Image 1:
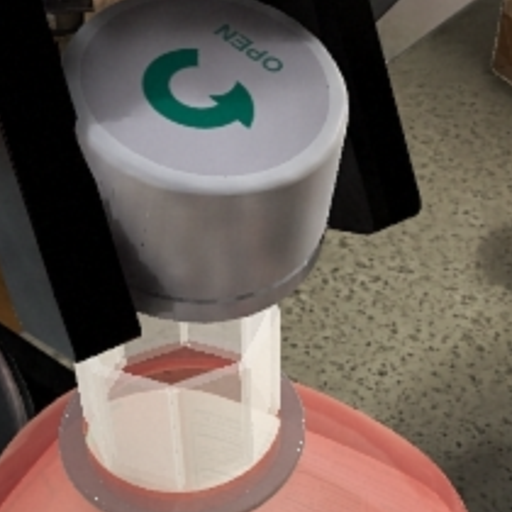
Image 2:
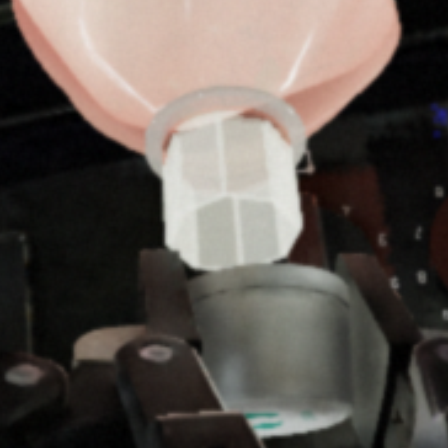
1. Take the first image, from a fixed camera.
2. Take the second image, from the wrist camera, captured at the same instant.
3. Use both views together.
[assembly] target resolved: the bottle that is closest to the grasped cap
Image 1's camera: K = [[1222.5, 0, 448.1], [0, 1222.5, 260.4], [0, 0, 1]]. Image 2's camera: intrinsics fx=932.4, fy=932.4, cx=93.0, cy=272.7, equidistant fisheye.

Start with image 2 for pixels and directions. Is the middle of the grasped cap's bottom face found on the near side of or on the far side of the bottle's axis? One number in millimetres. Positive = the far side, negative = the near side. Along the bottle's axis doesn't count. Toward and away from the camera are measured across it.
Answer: -0.4
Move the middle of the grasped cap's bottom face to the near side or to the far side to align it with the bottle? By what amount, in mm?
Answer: Far side, 0.4 mm
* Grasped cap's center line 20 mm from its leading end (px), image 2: (267, 402)
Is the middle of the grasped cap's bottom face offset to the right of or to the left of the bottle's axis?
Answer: Right
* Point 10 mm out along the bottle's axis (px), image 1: (169, 256)
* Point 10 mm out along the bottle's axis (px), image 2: (236, 280)
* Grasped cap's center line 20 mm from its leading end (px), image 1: (206, 100)
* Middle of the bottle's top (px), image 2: (232, 235)
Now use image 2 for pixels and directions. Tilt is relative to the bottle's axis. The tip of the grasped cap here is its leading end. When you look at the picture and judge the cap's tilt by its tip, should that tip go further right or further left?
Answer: The tip should go further left.
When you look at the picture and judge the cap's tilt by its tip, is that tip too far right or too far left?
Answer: The tip is too far right.
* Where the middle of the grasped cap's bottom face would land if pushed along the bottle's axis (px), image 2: (255, 232)
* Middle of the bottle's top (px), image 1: (173, 312)
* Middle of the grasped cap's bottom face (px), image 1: (193, 215)
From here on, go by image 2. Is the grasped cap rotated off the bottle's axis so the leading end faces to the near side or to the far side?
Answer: Near side
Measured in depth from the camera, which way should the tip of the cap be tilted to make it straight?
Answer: Away from the camera
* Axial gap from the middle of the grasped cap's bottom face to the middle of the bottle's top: 13.8 mm
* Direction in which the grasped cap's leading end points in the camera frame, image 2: [0.01, -0.93, 0.38]
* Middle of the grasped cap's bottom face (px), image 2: (261, 294)
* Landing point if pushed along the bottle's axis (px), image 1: (197, 294)
